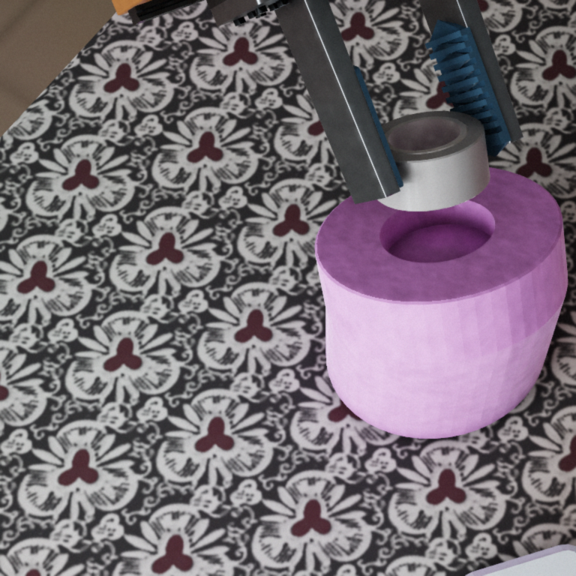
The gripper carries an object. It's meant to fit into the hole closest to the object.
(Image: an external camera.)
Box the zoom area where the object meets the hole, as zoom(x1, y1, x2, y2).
zoom(340, 110, 540, 310)
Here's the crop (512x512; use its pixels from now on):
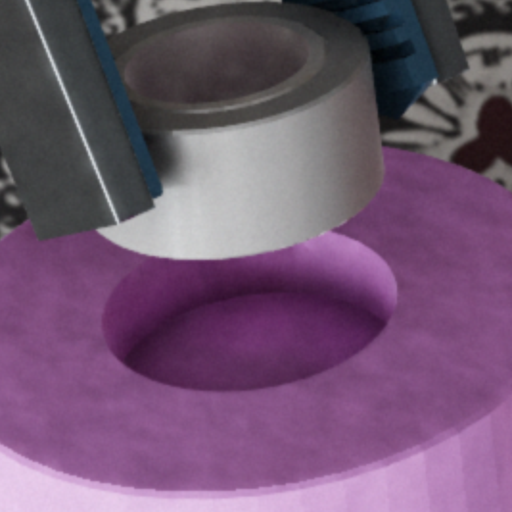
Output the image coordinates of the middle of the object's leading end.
[235, 191]
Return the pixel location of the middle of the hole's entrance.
[248, 306]
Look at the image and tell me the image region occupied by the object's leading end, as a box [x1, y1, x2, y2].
[87, 124, 384, 261]
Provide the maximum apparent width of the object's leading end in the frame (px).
299 px
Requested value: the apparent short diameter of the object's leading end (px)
131 px
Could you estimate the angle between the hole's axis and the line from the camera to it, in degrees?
57°
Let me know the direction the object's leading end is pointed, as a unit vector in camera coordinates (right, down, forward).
[0.17, 0.86, 0.48]
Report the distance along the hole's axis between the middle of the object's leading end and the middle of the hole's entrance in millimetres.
19.4 mm
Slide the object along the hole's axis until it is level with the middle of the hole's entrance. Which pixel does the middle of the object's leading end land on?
[252, 313]
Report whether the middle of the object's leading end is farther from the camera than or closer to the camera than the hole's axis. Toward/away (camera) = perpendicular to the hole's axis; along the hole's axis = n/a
Closer
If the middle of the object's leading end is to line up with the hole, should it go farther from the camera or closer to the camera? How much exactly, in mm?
Farther, 1.8 mm
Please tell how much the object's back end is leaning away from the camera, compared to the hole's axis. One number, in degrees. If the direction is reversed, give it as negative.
6
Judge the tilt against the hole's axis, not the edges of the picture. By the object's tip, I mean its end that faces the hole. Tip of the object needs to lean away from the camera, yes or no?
Yes
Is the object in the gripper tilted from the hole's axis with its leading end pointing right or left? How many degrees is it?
0°
